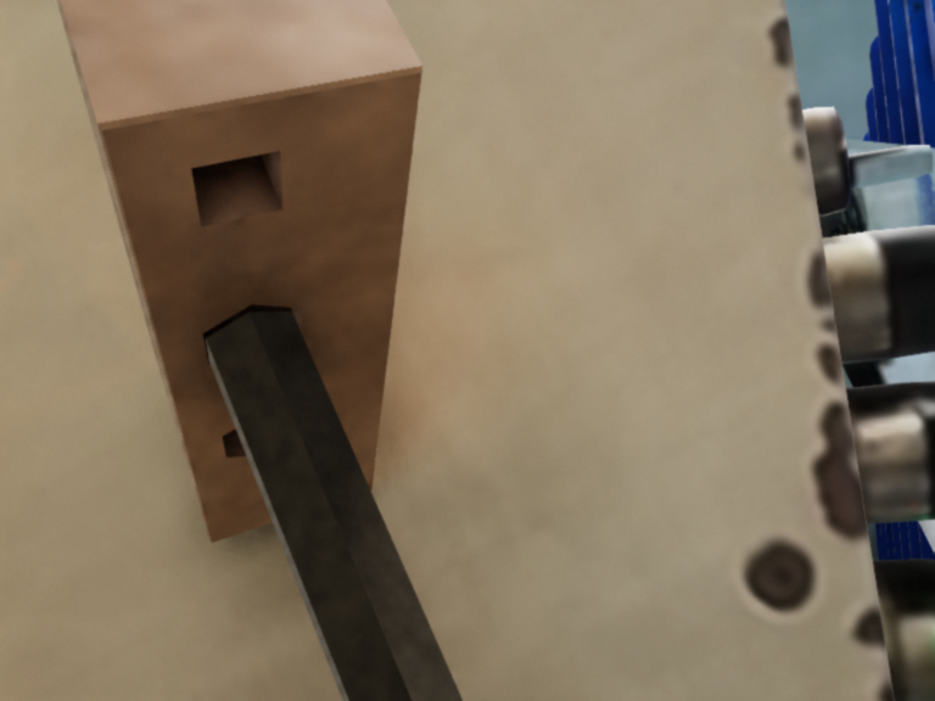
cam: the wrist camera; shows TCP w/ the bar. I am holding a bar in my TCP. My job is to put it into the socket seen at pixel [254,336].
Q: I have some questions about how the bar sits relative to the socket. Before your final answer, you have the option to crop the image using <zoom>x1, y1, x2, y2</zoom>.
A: <zoom>0, 110, 530, 640</zoom>
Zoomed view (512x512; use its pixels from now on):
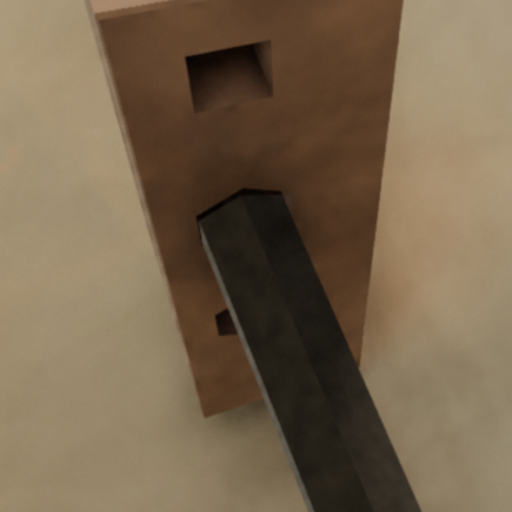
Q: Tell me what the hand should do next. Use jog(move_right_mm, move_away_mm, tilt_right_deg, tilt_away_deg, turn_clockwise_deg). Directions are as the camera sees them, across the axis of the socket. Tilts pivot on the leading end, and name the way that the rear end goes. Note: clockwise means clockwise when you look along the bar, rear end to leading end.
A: jog(0.5, 9.4, -3, -7, 0)
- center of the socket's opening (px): (246, 218)
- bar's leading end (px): (241, 218)
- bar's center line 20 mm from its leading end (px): (312, 389)
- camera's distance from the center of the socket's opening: 10.7 cm
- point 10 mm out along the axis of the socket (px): (271, 289)
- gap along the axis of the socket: 6 mm
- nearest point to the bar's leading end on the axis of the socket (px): (261, 259)
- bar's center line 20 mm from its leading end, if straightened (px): (301, 386)
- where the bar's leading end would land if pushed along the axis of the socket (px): (226, 175)
